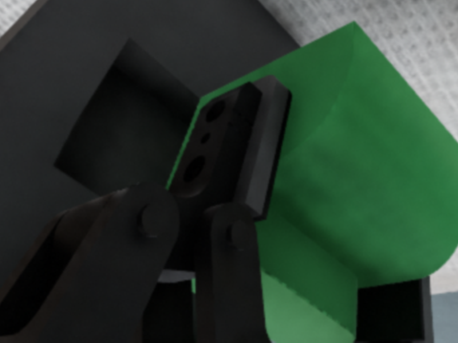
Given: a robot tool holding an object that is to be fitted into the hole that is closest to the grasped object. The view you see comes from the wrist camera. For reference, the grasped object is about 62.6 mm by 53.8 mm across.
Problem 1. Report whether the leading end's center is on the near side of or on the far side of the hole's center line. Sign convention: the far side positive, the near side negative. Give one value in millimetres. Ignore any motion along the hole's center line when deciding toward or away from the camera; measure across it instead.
5.1
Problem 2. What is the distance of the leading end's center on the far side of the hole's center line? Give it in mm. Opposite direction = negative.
5.1
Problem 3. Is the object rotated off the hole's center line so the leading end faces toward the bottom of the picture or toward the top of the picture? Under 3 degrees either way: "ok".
ok
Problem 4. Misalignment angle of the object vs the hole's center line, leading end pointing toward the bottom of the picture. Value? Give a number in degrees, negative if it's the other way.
1.0
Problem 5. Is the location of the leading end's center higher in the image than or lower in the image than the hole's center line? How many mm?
30.4 mm lower
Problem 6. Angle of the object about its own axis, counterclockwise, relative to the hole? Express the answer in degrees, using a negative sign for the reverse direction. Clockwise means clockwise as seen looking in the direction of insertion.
-0.3
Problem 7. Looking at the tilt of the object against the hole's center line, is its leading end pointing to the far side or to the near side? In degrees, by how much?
0.7 degrees to the far side
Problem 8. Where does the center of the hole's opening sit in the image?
x=165, y=145
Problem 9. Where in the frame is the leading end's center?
x=241, y=218
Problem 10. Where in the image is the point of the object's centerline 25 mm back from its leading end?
x=302, y=200
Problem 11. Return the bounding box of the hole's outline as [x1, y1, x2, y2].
[49, 36, 240, 265]
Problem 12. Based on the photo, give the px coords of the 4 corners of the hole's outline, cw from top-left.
x=129, y=36, x=240, y=134, x=204, y=265, x=49, y=163
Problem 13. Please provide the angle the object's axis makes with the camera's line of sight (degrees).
47.5
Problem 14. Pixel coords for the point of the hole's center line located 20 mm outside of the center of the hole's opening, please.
x=204, y=129
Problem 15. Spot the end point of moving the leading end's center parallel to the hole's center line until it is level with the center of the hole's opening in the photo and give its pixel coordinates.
x=198, y=229
